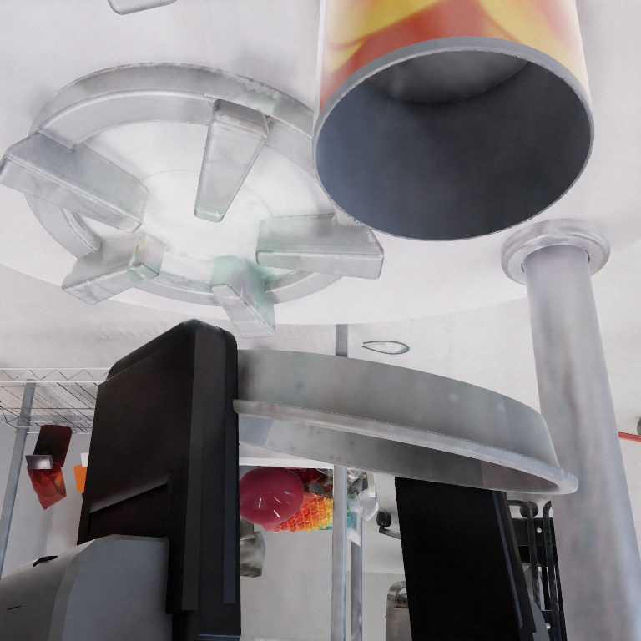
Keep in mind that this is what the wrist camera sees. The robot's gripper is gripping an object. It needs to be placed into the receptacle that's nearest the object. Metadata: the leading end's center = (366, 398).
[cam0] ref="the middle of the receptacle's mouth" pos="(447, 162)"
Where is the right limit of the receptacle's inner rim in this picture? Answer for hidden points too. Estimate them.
(587, 156)
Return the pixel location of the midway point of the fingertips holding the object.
(330, 382)
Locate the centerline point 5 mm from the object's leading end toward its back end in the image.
(361, 428)
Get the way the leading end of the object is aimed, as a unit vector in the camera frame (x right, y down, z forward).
[0.18, -0.94, 0.27]
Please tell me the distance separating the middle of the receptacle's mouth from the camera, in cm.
15.3 cm
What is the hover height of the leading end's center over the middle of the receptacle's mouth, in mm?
63.8 mm
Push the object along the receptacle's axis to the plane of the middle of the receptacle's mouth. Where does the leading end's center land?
(374, 115)
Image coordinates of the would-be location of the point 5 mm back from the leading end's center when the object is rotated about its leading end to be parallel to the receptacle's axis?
(365, 427)
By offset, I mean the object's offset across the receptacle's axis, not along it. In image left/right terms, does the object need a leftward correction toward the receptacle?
No
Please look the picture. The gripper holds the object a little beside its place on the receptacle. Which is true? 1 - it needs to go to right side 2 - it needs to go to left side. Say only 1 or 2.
1
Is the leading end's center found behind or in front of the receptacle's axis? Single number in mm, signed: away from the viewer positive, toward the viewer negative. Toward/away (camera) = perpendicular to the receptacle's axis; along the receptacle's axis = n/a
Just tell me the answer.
-15.3
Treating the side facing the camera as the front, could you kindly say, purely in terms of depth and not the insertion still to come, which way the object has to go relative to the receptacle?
Toward the back
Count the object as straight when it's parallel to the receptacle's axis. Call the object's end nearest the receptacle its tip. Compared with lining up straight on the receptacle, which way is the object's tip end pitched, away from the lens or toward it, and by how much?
Toward the lens, 10.9°
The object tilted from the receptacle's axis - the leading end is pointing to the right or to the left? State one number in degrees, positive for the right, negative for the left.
8.7
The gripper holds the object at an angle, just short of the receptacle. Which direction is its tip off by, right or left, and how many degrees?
Right, 8.7 degrees
